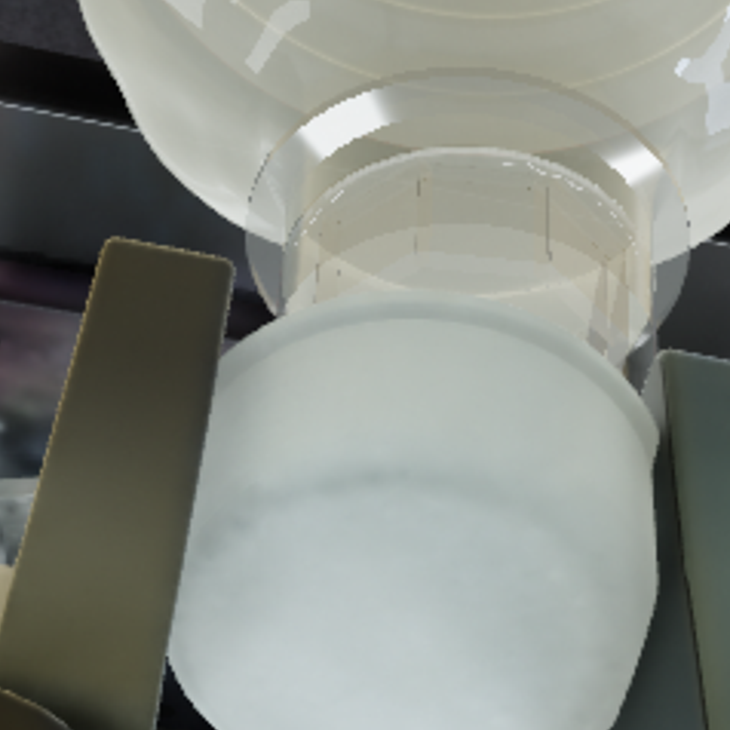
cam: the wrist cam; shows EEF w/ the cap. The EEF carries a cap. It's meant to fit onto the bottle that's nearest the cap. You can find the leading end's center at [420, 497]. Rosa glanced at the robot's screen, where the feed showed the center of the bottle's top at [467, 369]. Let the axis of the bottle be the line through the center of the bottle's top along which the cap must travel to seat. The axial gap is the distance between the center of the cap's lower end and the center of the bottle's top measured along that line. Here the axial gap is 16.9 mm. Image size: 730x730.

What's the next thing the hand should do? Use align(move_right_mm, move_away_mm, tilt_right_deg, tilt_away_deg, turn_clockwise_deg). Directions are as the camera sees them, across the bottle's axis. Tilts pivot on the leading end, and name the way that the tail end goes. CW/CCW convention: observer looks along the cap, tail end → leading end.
align(2.6, 6.8, 0, 11, 0)
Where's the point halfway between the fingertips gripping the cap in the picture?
[420, 438]
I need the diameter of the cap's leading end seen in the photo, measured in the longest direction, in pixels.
505
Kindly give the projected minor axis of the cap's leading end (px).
391
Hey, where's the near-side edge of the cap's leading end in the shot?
[425, 286]
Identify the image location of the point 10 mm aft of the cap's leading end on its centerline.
[414, 613]
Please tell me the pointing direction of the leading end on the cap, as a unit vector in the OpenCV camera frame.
[-0.07, -0.61, 0.79]
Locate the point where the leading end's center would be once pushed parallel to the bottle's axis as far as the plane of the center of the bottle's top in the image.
[429, 292]
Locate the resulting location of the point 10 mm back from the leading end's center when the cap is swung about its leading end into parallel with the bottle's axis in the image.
[414, 638]
